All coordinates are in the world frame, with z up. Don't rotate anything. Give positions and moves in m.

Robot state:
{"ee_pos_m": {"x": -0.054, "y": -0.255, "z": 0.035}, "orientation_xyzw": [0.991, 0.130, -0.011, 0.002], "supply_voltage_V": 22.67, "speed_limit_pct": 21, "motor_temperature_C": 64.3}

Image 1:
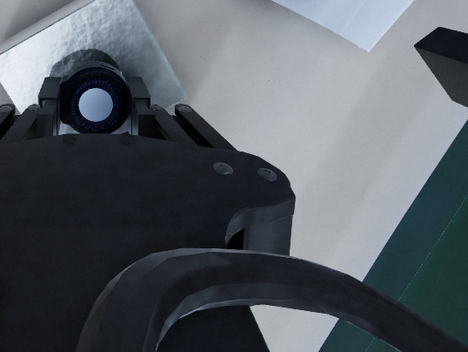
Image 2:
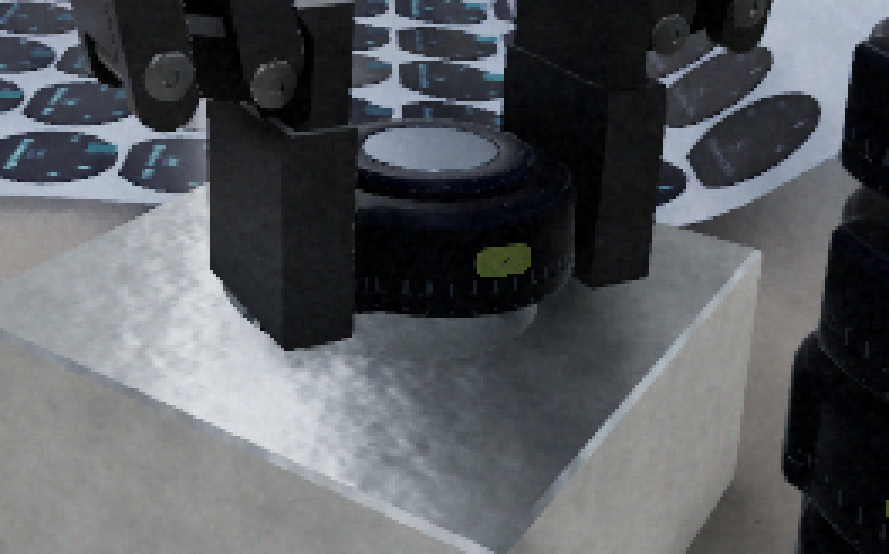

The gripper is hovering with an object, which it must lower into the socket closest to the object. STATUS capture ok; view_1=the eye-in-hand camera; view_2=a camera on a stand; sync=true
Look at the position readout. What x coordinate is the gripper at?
-0.054
